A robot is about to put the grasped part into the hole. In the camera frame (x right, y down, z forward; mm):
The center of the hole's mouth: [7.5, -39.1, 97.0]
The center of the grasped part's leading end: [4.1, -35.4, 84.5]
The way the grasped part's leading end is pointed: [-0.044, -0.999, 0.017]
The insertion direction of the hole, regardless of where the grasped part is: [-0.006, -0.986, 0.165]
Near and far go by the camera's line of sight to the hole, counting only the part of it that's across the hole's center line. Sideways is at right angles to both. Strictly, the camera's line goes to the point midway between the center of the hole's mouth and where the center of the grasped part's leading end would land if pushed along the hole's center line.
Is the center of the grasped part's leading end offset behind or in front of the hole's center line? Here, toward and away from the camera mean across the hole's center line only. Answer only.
In front
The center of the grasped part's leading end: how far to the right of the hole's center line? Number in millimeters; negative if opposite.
-3
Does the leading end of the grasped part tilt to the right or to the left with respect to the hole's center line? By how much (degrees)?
1.5° left
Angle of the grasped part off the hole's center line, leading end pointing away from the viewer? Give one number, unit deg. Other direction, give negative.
-8.6
